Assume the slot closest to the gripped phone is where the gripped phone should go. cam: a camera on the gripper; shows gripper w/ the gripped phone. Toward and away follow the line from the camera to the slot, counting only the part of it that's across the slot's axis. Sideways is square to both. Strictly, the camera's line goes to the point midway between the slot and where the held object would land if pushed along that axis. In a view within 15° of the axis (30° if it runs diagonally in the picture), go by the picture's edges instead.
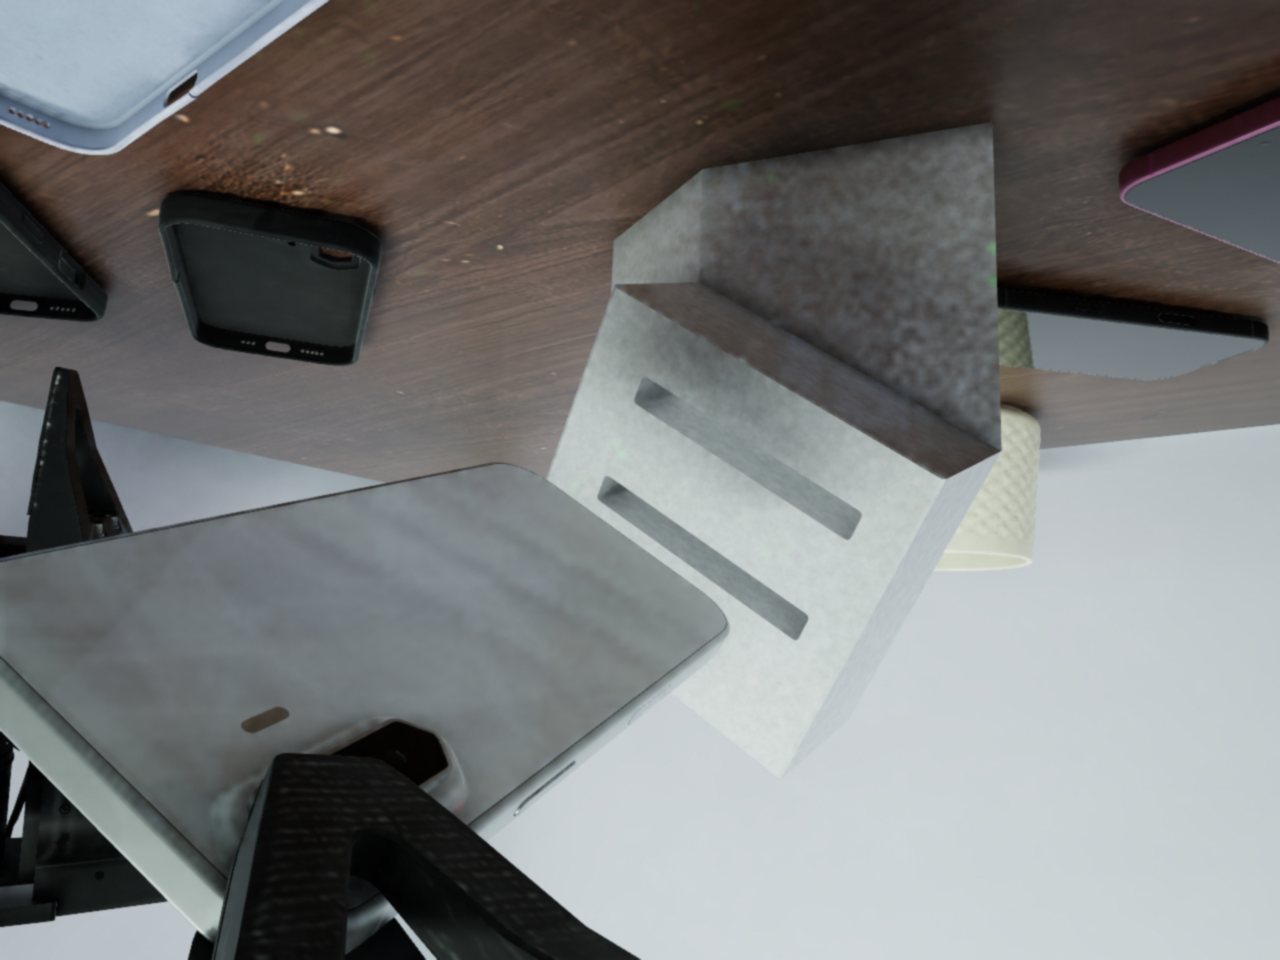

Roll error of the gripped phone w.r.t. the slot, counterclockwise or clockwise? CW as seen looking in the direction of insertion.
Clockwise

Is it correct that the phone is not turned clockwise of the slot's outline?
No

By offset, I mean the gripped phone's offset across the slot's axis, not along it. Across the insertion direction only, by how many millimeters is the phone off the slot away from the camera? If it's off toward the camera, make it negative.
-4 mm

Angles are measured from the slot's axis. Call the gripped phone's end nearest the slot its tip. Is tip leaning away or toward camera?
away
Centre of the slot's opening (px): (696, 553)
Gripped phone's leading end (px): (618, 547)
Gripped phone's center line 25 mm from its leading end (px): (571, 567)
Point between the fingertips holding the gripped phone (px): (299, 821)
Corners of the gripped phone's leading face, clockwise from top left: (536, 470), (721, 602), (705, 628), (523, 495)
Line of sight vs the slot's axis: 35°
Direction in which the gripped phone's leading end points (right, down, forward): [0.41, -0.12, 0.91]
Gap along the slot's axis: 35 mm
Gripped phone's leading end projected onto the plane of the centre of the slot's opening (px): (694, 518)
